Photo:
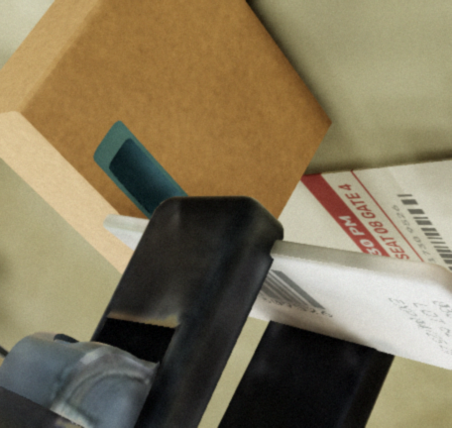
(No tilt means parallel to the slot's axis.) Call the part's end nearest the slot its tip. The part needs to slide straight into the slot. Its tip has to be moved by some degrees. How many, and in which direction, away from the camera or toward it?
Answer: 2 degrees, toward the camera.

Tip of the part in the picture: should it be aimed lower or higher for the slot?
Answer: lower

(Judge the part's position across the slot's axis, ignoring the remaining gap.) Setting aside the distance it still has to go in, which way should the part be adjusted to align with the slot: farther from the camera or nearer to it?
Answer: Farther

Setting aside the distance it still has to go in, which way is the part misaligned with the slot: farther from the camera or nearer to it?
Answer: Nearer

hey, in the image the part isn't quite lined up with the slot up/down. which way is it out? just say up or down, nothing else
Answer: down

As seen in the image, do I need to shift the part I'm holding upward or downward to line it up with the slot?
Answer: upward

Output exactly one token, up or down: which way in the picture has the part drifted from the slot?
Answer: down

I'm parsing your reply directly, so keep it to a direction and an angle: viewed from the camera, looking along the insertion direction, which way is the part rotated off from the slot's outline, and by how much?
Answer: counterclockwise 6°

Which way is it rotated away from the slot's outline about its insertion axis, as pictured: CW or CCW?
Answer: CCW

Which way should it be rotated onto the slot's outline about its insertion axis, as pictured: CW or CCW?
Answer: CW
